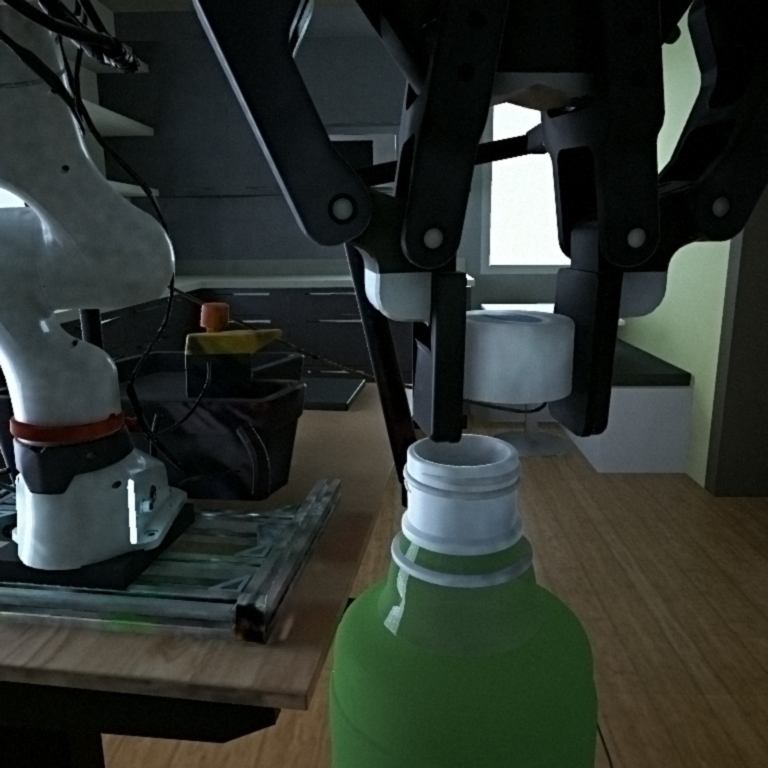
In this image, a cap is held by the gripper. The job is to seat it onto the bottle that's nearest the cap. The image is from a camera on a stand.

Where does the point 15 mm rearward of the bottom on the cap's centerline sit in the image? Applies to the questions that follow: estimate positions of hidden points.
[509, 325]
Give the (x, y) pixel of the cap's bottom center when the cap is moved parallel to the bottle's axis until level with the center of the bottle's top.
[504, 440]
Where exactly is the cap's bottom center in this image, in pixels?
[506, 387]
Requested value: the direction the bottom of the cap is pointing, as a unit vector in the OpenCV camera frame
[0.00, 0.97, 0.23]
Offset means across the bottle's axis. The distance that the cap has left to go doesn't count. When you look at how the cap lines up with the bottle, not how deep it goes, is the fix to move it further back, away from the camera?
No
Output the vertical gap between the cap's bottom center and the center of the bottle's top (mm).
13.2 mm
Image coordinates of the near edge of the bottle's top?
[459, 468]
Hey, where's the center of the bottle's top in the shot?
[462, 449]
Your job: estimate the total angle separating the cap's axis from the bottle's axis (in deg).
1 deg
